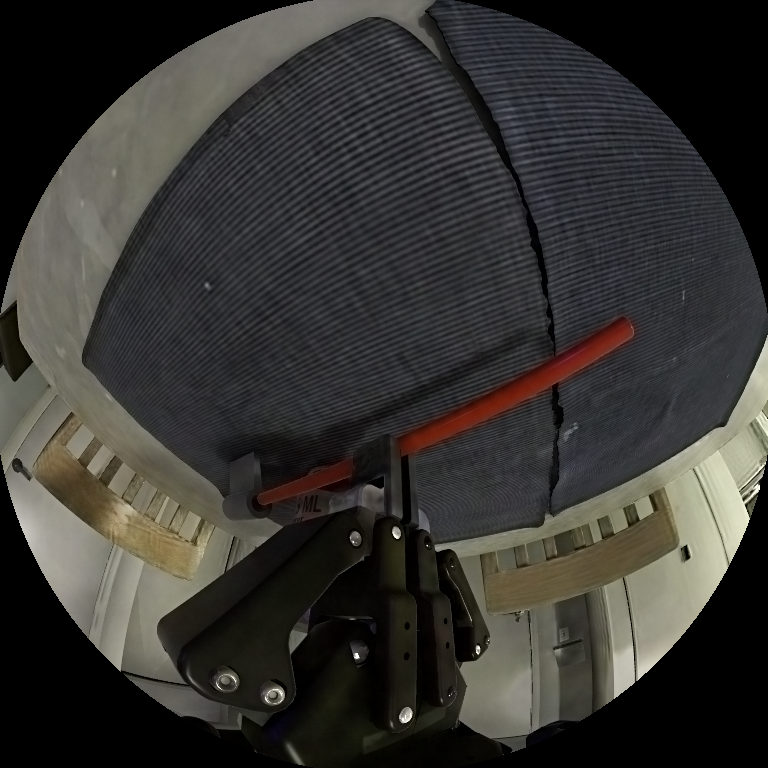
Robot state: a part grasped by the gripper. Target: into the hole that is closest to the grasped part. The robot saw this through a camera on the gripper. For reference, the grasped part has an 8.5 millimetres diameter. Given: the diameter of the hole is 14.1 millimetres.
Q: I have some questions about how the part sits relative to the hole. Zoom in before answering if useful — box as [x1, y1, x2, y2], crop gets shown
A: [210, 450, 310, 550]
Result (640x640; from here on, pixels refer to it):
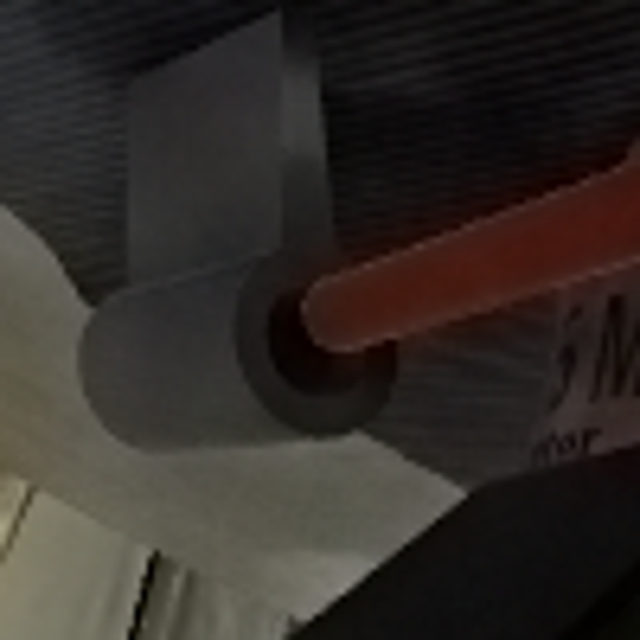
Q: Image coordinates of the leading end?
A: [334, 316]
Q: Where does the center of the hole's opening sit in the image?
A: [318, 340]
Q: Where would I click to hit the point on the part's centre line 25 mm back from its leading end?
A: [448, 277]
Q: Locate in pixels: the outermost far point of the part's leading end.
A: [365, 309]
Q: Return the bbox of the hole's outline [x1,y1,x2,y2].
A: [266, 281, 368, 400]
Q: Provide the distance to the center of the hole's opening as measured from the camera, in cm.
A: 21.1 cm
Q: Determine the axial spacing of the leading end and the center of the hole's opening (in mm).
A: 8 mm
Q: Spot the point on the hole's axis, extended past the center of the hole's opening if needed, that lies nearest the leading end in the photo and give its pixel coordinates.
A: [352, 333]
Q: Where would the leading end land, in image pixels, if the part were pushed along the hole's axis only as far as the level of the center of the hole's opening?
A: [300, 323]
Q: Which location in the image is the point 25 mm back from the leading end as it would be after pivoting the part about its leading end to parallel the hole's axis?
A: [461, 287]
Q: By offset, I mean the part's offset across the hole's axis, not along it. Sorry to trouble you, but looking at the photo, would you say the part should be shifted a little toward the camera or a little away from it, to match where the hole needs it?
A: away
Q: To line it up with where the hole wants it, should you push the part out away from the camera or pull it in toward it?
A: Push out
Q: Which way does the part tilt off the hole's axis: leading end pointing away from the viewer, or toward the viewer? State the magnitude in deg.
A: away, 2.9°
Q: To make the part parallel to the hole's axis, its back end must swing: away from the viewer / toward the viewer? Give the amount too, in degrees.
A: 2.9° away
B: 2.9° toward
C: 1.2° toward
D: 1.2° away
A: A
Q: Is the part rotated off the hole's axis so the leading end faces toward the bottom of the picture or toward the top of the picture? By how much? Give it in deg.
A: down, 2.8°
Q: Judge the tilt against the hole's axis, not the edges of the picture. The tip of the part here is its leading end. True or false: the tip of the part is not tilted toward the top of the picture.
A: True
